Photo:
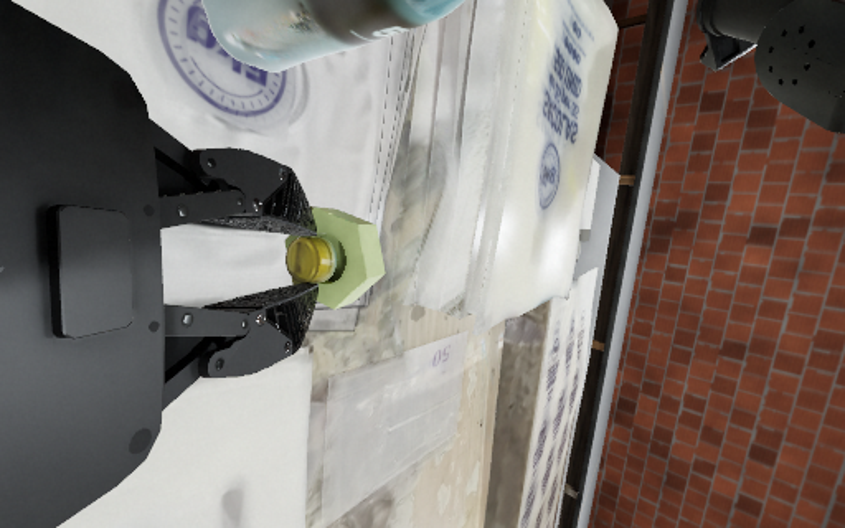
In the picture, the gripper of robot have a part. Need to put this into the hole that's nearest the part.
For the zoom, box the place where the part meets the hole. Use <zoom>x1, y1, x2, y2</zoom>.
<zoom>220, 170, 390, 340</zoom>
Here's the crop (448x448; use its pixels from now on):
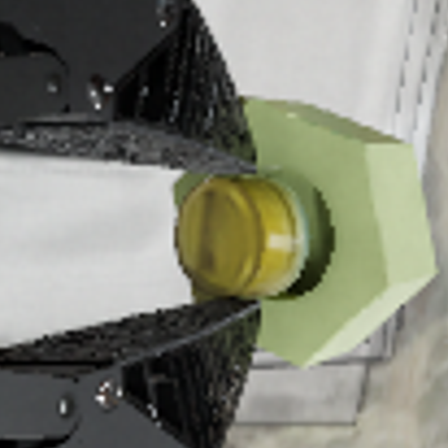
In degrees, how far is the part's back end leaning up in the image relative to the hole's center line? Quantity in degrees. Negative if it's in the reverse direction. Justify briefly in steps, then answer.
Leading end at (261, 236)
10 mm back along its center line: (229, 237)
If it were straight, that would be at (232, 240)
The difference has a component of 3.4 px up in the image
At about 4.49 px/mm, that's 3.4 / 4.49 = 0.8 mm
Its back end leans asin(0.8 / 10) = 5° that way, so its leading end points down in the image
Answer: 5
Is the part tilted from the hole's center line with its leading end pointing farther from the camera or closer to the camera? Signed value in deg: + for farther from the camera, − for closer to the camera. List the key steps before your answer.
If it were straight, the part would be seen about 38° from end-on
It's seen about 43° from end-on
Its back end leans 43 - 38 = 5° farther from the camera, so its leading end points closer to the camera
Answer: -5
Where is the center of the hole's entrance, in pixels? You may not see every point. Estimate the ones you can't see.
(274, 234)
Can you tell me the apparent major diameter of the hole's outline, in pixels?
136
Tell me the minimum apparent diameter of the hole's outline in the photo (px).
113
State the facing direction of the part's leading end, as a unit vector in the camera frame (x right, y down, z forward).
[0.42, -0.03, 0.91]
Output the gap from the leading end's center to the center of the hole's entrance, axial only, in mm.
2.9
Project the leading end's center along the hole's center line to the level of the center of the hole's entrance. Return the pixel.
(269, 235)
